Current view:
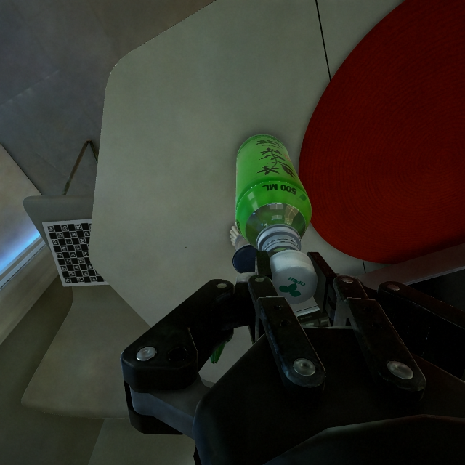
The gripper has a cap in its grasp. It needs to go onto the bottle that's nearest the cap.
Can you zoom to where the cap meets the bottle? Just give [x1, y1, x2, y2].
[220, 220, 320, 320]
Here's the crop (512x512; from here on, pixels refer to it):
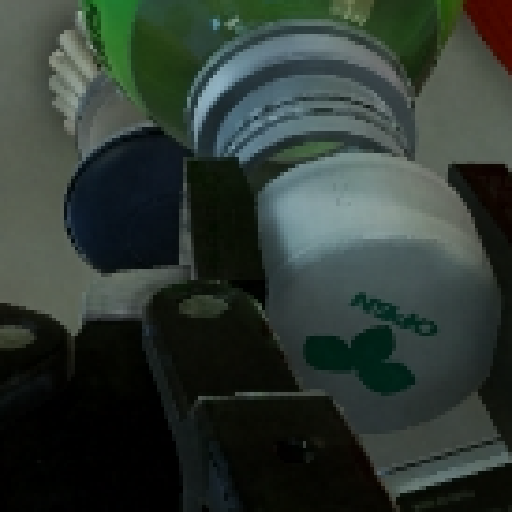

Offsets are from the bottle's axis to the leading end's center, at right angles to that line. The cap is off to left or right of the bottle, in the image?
Right

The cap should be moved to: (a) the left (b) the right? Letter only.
a

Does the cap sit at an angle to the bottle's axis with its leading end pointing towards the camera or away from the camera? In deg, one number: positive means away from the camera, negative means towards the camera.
6

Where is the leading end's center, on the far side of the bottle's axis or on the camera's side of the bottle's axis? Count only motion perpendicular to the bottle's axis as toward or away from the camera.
Camera's side

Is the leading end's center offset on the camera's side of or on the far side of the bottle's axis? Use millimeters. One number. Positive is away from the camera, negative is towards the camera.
-3

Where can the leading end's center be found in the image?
(349, 249)

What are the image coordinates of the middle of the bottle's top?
(318, 205)

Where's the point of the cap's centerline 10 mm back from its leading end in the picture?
(363, 301)

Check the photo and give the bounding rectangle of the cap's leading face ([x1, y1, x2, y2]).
[227, 146, 472, 344]

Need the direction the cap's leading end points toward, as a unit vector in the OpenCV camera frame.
[0.03, -0.48, 0.88]

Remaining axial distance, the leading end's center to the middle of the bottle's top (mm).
13 mm

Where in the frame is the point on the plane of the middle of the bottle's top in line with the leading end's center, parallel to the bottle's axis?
(334, 183)
